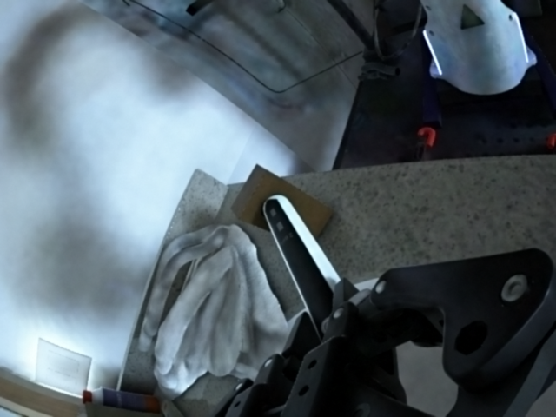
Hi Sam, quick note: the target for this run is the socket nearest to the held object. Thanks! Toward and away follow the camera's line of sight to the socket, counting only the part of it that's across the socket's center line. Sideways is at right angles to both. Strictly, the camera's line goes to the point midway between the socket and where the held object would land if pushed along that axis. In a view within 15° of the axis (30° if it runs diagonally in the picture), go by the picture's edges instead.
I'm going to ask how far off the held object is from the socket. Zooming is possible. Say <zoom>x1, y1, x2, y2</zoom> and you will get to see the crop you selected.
<zoom>220, 160, 360, 300</zoom>
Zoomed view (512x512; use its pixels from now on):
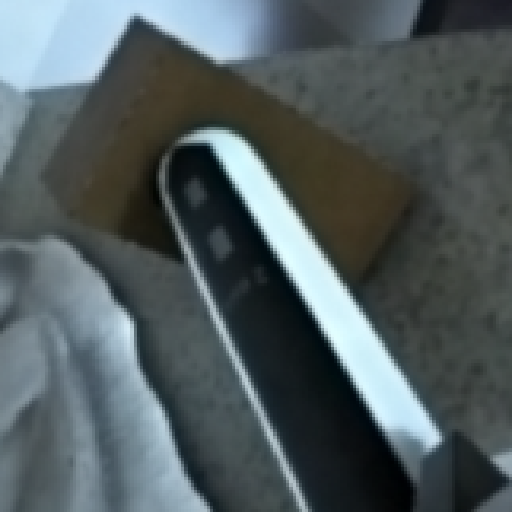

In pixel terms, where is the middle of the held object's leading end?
[205, 168]

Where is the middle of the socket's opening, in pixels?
[202, 178]

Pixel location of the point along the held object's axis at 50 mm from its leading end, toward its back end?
[274, 298]

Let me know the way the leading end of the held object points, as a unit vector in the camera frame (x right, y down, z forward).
[-0.28, -0.52, 0.81]

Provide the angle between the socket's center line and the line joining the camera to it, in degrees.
35 degrees

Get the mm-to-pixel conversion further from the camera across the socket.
3.3

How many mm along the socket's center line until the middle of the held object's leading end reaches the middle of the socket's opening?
7.2 mm

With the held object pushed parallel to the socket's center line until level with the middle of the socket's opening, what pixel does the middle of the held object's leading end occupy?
[192, 157]

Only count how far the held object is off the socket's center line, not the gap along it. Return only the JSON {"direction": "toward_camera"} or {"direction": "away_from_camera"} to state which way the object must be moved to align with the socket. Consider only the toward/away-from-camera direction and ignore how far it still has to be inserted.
{"direction": "away_from_camera"}

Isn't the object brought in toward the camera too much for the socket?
Yes

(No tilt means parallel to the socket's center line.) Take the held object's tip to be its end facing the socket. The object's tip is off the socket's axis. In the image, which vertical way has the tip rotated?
Up

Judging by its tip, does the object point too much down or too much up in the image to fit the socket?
up

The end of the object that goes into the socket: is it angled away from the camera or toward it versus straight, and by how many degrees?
Away from the camera, 2°

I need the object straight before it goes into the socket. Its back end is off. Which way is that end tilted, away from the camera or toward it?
Toward the camera.
